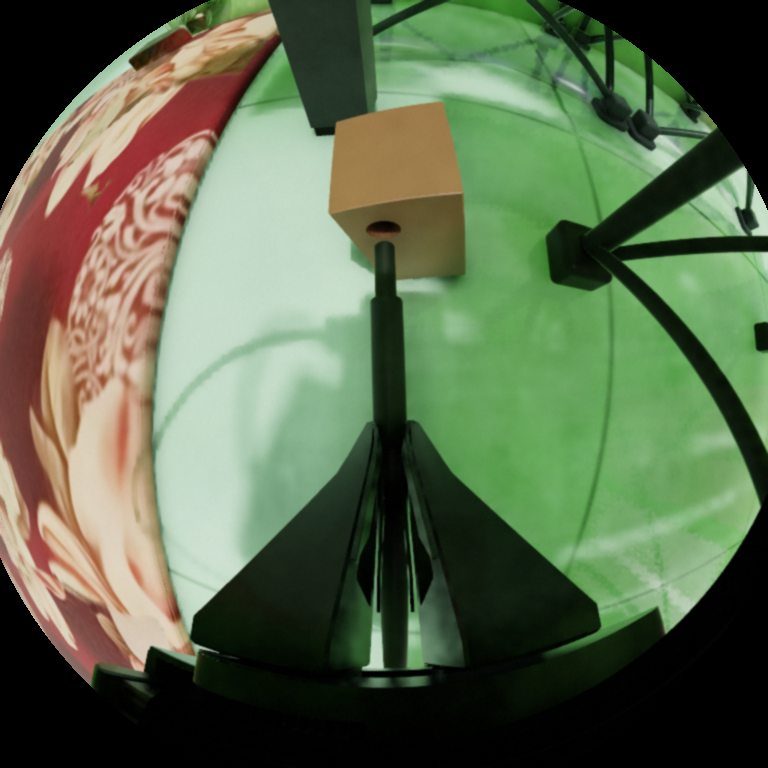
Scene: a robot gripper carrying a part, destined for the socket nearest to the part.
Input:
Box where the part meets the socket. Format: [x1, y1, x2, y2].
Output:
[290, 190, 460, 360]
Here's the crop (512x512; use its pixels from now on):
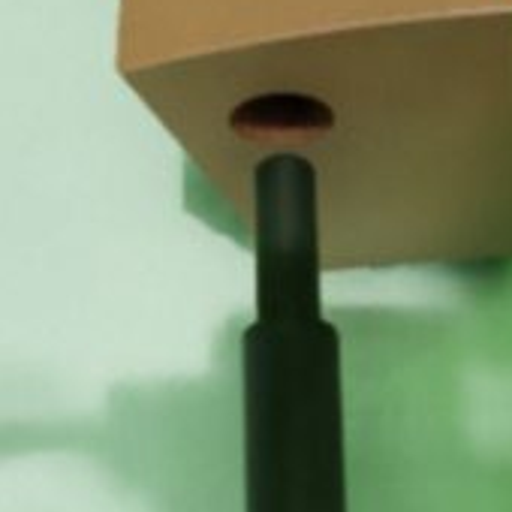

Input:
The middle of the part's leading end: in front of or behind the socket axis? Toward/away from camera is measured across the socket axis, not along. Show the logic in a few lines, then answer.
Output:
Leading end at (283, 166), socket at (281, 120)
Gap along the axis ≈ 3.8 mm
Pushed straight in, it lands at (283, 141)
Its miss has a component of 21.1 px away from the viewer
Scale that way ≈ 3.88 px/mm
Offset = 21.1 / 3.88 = 5.4 mm
Answer: behind

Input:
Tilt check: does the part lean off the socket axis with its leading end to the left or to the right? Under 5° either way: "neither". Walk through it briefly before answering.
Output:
Leading end at (283, 166)
30 mm back along its center line: (291, 390)
If it were straight, that would be at (290, 392)
The difference has a component of 1.2 px to the right
At about 8.54 px/mm, that's 1.2 / 8.54 = 0.1 mm
Its rear end leans asin(0.1 / 30) = 0° that way
Answer: neither

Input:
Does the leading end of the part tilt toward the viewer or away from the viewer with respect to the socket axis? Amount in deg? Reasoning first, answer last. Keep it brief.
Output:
If it were straight, the part would be seen about 62° from end-on
It's seen about 60° from end-on
Its rear end leans 62 - 60 = 2° toward the viewer, so its leading end points away from the viewer
Answer: away, 2°
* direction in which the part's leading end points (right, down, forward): [-0.03, -1.00, 0.04]
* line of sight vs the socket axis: 59°
